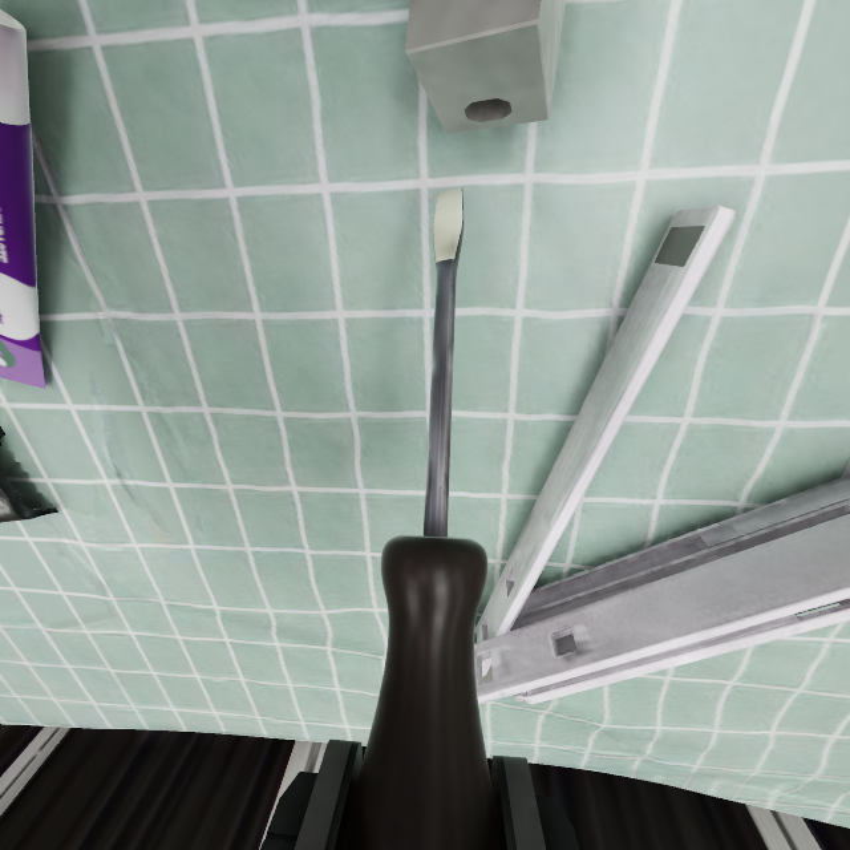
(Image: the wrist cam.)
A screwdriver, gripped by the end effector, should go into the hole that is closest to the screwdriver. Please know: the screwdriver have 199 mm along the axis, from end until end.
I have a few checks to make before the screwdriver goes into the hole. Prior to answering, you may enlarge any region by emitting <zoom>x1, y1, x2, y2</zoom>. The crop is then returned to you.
<zoom>310, 30, 580, 300</zoom>
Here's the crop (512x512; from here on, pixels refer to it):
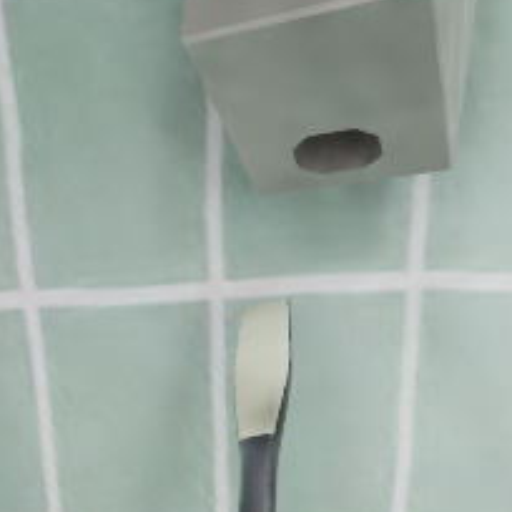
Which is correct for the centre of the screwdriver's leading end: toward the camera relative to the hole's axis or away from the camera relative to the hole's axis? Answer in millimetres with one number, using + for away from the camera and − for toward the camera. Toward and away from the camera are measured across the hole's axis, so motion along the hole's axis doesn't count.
4.1
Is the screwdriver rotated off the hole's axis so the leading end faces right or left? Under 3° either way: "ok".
left
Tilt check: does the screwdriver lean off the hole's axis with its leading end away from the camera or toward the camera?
away
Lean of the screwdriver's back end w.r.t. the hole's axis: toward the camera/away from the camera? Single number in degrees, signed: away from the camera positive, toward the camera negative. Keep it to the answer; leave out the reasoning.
-21
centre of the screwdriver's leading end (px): [265, 306]
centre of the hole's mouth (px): [337, 152]
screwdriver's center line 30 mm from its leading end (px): [258, 469]
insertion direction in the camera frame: [0.12, -0.99, -0.10]
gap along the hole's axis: 20.7 mm
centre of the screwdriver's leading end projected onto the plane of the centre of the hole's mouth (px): [281, 166]
